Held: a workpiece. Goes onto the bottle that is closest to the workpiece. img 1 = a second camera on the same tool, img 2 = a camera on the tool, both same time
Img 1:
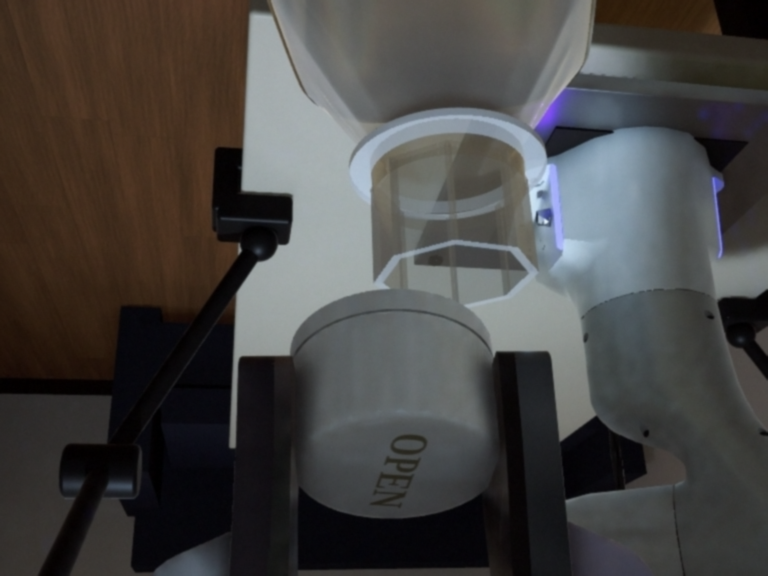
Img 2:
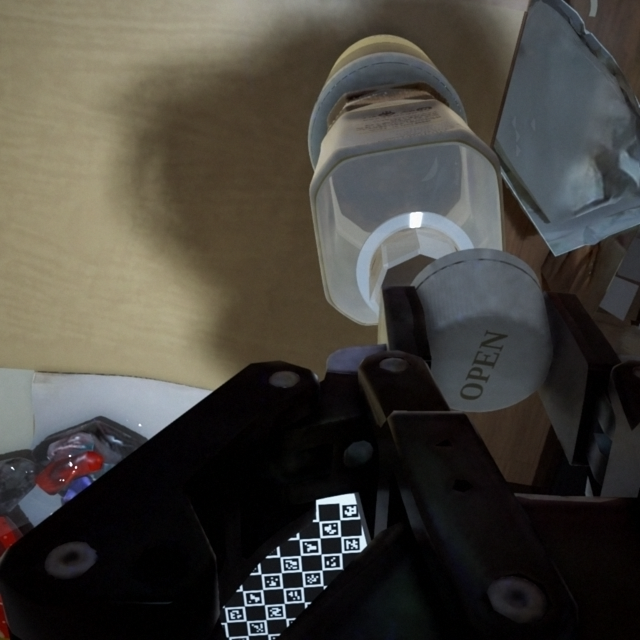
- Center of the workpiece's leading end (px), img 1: (390, 353)
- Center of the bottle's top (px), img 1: (455, 278)
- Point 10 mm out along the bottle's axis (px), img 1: (459, 337)
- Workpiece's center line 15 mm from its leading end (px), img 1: (394, 436)
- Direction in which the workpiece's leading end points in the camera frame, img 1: [-0.04, -0.74, 0.67]
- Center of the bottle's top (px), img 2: (422, 297)
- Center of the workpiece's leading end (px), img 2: (472, 302)
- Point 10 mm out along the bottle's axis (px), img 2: (425, 313)
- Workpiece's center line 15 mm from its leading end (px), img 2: (479, 346)
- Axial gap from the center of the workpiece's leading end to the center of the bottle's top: 11.1 mm
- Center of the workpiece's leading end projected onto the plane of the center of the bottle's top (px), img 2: (466, 286)
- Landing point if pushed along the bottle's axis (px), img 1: (388, 288)
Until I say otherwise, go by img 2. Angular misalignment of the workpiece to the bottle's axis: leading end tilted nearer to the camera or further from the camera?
Nearer
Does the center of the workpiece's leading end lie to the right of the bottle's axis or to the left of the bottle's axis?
Right
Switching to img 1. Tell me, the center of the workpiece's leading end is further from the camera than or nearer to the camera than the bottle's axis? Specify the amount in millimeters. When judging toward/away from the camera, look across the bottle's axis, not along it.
2.6 mm further
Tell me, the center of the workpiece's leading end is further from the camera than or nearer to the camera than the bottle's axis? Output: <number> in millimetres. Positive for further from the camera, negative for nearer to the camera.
2.6
